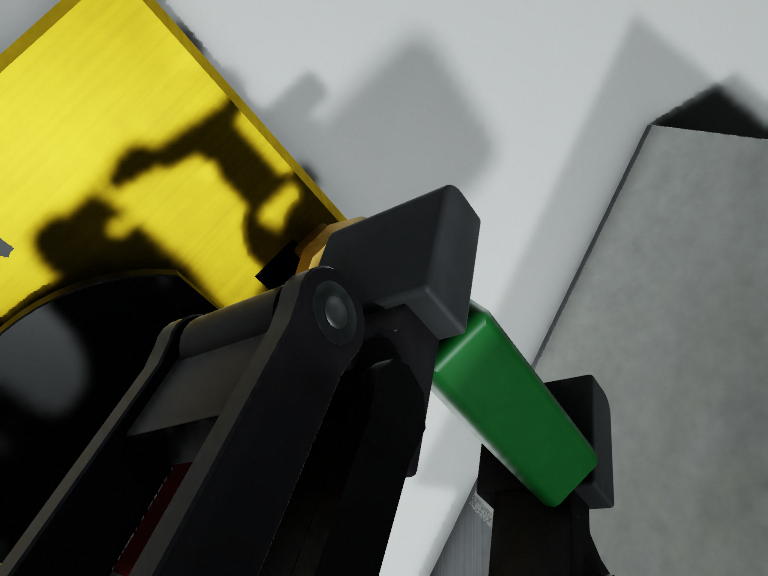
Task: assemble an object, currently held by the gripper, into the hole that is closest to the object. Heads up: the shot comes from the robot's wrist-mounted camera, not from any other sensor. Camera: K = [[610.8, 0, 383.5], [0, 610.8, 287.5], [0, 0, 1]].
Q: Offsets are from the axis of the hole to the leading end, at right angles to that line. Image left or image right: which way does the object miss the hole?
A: Image right

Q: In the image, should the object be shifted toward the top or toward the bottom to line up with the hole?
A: Toward the bottom

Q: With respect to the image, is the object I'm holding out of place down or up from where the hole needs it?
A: up

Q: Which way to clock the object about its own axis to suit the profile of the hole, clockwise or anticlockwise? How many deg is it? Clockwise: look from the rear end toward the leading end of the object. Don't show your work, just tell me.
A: anticlockwise, 1 deg

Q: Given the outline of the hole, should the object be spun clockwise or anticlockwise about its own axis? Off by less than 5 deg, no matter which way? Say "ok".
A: ok

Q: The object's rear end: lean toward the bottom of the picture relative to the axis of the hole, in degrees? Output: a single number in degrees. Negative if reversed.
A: 1
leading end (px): [316, 246]
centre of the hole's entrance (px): [291, 274]
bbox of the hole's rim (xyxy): [258, 242, 322, 305]
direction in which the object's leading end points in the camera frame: [-0.42, -0.33, 0.84]
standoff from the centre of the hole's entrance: 1 mm
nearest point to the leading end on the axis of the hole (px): [292, 275]
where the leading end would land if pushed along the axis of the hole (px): [315, 245]
